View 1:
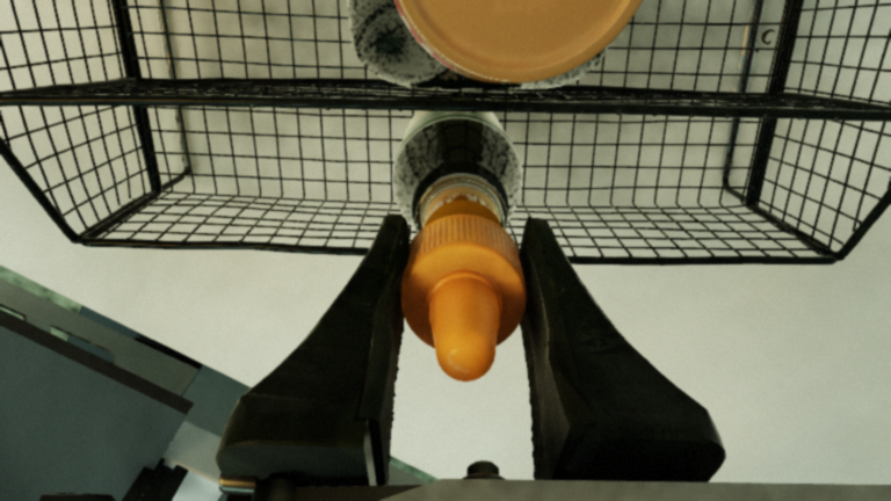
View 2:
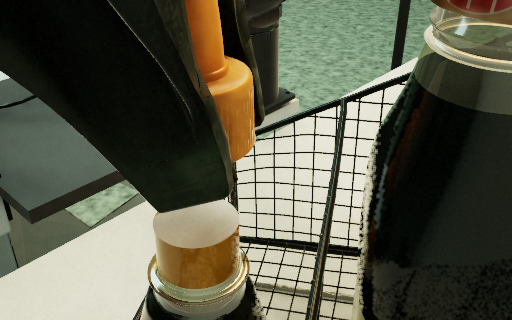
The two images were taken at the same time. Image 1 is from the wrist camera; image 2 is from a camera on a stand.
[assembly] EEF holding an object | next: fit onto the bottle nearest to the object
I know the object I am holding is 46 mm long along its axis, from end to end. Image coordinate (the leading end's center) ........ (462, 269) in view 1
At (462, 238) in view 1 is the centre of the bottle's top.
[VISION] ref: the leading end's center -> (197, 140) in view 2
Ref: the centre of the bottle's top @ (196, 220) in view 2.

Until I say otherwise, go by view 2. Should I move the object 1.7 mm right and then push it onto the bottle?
No. That move goes the wrong way. Move the object 1.7 mm left. Then guide it straight on.
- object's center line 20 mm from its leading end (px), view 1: (464, 304)
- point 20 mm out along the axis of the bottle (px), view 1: (465, 264)
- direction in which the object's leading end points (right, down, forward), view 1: [0.01, -0.38, 0.93]
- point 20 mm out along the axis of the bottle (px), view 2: (192, 162)
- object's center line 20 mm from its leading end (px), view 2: (193, 71)
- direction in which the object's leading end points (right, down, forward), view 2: [0.00, 0.85, 0.52]
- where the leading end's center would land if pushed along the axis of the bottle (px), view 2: (201, 218)
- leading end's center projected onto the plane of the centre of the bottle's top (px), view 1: (459, 234)
